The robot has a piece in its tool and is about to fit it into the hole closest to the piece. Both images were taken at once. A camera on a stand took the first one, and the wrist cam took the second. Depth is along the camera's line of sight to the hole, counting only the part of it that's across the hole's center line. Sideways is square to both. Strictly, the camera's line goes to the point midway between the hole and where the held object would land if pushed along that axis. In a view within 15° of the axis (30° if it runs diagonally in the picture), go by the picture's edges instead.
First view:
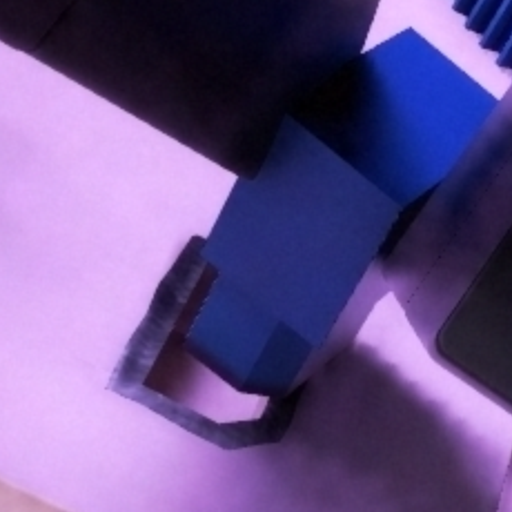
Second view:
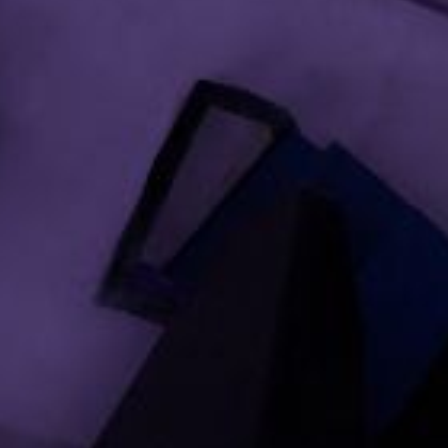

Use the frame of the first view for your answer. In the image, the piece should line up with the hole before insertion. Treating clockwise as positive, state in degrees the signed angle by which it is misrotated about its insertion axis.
+17°
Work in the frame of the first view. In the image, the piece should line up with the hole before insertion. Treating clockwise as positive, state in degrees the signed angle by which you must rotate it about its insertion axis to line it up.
-17°
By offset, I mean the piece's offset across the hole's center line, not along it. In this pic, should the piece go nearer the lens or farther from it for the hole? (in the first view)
Nearer
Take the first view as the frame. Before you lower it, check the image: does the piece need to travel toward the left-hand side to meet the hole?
Yes
